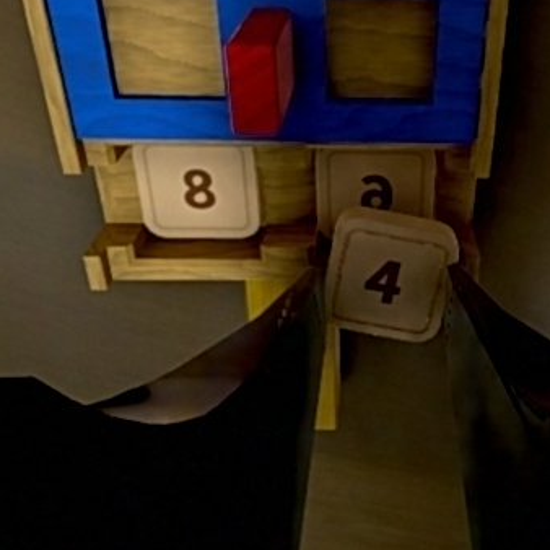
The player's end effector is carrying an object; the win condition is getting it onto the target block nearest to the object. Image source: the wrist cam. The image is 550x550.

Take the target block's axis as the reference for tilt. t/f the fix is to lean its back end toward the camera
false
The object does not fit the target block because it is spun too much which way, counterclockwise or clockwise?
clockwise
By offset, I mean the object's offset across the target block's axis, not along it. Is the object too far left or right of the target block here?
right
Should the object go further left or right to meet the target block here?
left
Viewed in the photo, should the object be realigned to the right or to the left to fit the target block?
Left
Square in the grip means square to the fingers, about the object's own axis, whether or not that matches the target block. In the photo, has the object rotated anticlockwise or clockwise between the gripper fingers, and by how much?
It has rotated 13.0° clockwise between the fingers.
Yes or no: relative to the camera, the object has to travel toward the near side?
Yes
